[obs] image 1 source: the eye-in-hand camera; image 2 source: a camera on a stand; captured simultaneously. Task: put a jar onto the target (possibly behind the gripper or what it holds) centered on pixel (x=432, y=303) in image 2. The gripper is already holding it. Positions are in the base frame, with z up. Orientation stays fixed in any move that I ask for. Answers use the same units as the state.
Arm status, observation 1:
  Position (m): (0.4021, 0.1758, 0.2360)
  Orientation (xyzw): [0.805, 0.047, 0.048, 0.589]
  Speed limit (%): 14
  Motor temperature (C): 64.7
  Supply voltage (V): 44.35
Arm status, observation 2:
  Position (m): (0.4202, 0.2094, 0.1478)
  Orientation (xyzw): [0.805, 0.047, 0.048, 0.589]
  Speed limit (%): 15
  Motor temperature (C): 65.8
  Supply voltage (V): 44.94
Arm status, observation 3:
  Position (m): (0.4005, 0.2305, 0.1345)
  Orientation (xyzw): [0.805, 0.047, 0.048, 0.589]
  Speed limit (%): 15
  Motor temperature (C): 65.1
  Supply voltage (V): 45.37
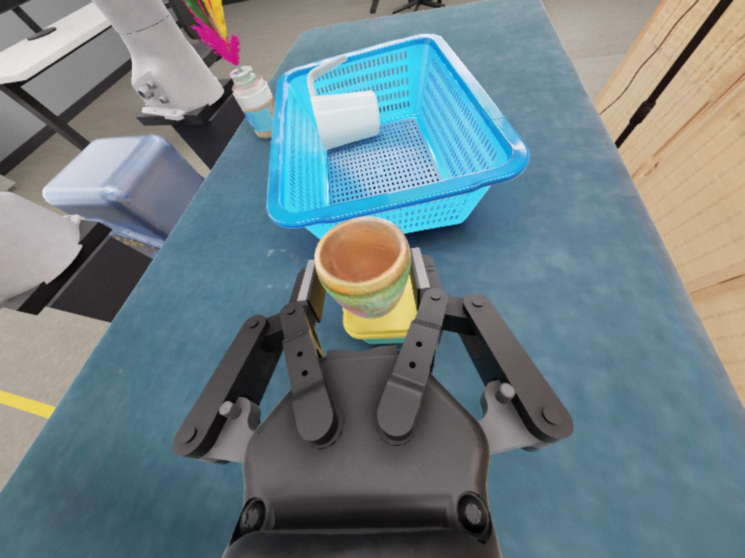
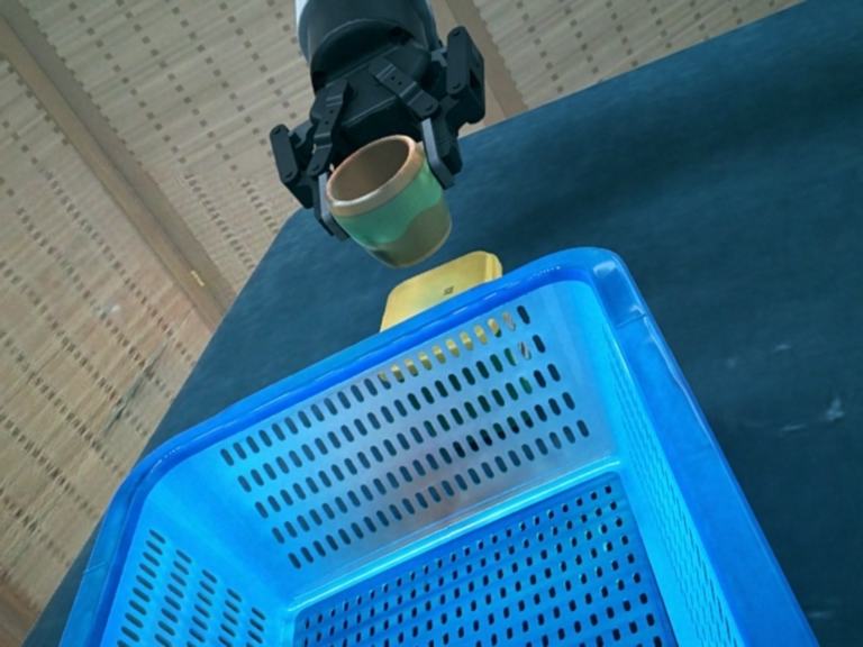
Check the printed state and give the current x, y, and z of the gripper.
(0.4005, 0.2305, 0.1345)
